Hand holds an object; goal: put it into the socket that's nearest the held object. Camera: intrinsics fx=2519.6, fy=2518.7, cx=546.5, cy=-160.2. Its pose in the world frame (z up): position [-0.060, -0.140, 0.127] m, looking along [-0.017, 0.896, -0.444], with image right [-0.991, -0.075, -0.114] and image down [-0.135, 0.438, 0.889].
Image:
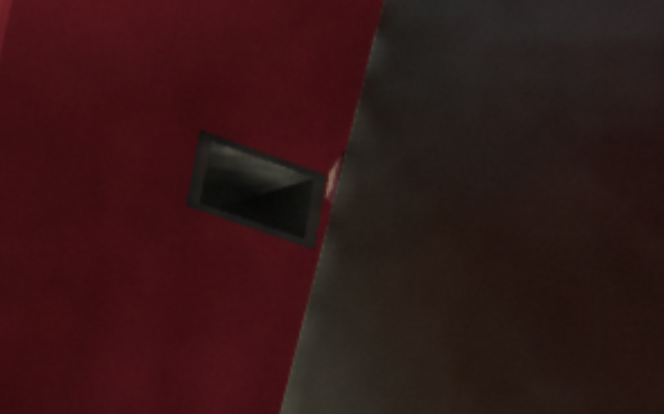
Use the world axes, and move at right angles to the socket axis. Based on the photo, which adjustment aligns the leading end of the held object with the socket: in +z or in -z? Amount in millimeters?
-z, 1.8 mm
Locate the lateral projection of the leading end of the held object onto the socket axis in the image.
[333, 167]
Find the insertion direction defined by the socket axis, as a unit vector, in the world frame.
[0.59, 0.81, 0.00]
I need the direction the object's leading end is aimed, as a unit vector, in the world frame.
[0.81, 0.56, 0.16]
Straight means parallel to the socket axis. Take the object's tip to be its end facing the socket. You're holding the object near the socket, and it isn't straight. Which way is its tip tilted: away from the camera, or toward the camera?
toward
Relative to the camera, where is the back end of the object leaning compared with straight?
Away from the camera
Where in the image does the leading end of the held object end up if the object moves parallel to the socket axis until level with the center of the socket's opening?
[265, 220]
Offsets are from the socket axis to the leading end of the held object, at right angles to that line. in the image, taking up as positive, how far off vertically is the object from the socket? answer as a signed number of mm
-2.1 mm
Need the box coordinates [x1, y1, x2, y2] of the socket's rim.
[199, 140, 314, 239]
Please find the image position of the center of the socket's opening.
[258, 190]
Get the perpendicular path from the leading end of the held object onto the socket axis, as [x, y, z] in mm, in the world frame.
[0.8, -0.6, -1.8]
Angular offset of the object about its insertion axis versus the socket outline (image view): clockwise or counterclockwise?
clockwise
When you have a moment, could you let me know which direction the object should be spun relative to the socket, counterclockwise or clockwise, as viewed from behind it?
Counterclockwise
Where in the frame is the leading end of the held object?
[341, 198]
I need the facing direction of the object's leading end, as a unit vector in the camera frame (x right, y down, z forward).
[-0.86, 0.28, 0.42]
